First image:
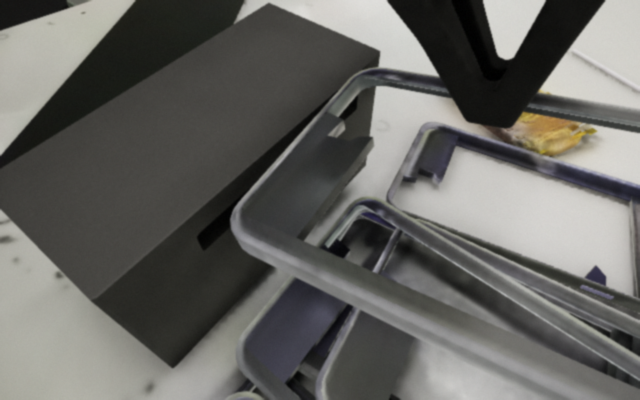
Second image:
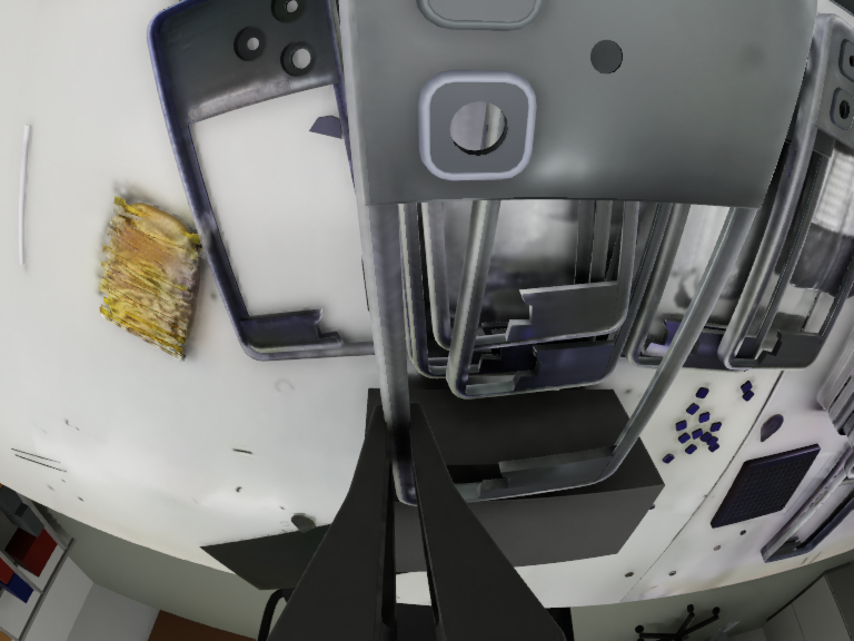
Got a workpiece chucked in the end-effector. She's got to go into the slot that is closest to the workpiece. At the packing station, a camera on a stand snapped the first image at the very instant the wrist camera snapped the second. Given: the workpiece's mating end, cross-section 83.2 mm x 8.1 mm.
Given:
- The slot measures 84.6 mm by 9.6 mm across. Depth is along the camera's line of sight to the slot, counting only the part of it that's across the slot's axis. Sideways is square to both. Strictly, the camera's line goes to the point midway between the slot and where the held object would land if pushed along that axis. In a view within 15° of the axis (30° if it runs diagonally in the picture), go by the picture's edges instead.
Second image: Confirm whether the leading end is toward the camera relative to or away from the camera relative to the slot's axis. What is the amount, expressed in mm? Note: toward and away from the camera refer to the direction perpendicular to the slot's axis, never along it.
Toward, 12 mm
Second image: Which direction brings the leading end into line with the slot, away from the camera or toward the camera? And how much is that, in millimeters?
Away, 12 mm
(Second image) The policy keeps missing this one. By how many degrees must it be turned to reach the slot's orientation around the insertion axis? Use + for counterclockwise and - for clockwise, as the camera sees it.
-2°
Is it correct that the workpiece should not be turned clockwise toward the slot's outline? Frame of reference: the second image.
No
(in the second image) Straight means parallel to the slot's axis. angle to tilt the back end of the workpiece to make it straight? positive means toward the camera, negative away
-13°
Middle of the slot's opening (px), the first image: (289, 162)
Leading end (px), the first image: (302, 141)
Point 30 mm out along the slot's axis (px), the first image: (358, 204)
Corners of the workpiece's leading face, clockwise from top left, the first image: (355, 69), (358, 88), (235, 230), (225, 213)
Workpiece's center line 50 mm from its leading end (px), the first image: (450, 184)
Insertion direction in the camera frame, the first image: [-0.79, -0.50, 0.37]
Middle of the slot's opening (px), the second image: (503, 472)
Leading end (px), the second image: (507, 489)
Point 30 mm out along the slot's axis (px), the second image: (519, 420)
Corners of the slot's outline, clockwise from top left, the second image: (399, 464), (592, 459), (599, 475), (400, 483)
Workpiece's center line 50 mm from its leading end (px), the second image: (531, 416)
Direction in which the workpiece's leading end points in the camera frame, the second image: [0.01, 0.72, 0.69]
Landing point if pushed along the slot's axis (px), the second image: (504, 497)
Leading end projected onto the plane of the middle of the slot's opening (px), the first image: (290, 134)
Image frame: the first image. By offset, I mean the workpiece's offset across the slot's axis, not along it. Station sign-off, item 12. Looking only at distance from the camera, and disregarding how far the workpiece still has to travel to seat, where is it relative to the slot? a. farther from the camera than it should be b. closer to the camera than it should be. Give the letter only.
b
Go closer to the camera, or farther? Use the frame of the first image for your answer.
Farther.
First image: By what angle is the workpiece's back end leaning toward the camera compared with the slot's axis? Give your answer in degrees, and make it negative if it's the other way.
7
